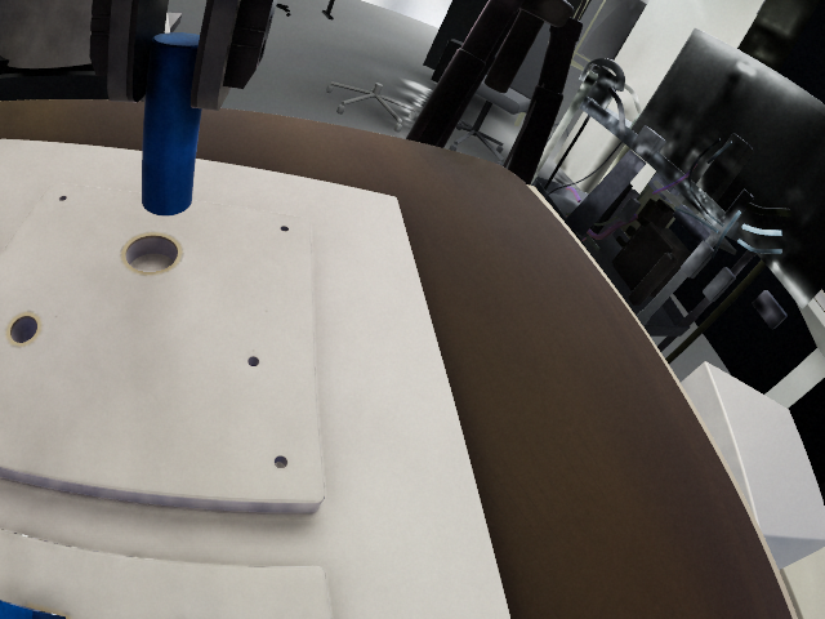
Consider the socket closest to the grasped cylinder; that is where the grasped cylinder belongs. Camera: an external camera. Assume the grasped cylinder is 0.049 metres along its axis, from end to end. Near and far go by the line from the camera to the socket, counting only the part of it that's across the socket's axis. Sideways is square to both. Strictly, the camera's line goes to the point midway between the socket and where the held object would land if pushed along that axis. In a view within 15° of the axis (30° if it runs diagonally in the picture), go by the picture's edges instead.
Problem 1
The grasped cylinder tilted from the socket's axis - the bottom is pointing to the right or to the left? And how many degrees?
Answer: 1° right
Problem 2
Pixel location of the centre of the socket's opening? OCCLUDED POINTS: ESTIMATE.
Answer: x=151, y=252
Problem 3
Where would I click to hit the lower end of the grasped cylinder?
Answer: x=166, y=201
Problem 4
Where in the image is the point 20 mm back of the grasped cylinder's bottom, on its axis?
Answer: x=169, y=141
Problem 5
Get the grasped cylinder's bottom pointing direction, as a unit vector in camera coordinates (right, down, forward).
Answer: [-0.36, 0.67, 0.65]
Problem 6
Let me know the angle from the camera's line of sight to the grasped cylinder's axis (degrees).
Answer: 56
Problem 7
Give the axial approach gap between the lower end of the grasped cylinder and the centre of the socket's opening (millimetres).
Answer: 20.2
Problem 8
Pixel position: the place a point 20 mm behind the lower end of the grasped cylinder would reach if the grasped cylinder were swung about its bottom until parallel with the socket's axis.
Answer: x=170, y=141
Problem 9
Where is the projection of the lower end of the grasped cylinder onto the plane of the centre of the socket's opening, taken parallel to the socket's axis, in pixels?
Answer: x=166, y=252
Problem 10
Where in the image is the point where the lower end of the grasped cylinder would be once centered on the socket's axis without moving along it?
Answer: x=151, y=201
